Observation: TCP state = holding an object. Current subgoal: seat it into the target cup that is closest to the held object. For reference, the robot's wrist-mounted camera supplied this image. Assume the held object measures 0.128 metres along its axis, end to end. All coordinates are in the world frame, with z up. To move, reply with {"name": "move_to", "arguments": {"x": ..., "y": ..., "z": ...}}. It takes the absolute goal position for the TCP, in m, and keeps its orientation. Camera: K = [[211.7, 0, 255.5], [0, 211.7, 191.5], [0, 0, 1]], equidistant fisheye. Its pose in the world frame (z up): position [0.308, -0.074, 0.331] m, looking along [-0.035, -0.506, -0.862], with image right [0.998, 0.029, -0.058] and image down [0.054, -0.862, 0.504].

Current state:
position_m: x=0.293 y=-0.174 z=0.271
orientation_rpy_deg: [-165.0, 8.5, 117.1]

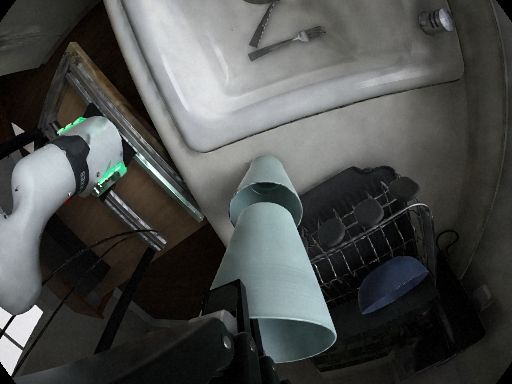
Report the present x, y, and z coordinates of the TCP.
x=0.293 y=-0.174 z=0.271
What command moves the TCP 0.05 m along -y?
{"name": "move_to", "arguments": {"x": 0.293, "y": -0.224, "z": 0.271}}
